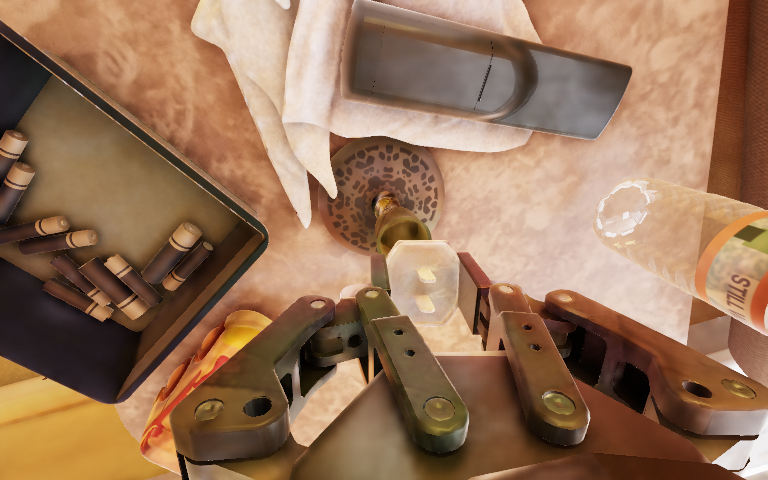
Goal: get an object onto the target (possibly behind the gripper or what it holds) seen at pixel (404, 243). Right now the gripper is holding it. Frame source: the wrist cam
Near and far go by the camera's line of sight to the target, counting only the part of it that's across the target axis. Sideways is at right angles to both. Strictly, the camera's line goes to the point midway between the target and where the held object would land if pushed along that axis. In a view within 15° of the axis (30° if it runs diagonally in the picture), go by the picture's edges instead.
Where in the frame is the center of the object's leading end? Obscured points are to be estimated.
(420, 282)
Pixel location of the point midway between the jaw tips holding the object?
(418, 272)
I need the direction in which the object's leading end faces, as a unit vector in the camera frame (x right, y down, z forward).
[-0.07, -0.17, 0.98]
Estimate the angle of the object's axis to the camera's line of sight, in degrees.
19°
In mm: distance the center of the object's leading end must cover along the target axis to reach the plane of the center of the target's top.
31.1 mm
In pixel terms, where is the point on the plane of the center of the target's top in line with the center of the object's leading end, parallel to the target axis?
(407, 254)
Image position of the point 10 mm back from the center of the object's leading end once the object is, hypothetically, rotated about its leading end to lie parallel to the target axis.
(426, 293)
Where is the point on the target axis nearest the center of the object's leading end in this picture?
(417, 270)
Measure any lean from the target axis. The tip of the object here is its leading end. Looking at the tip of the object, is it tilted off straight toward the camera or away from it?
Away
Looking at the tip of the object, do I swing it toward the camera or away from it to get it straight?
Toward
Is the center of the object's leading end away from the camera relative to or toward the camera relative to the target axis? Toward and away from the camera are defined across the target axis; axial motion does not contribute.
away
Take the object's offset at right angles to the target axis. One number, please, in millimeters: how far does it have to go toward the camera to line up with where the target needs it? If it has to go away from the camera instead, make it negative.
+6.6 mm
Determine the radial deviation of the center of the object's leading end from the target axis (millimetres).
6.7 mm
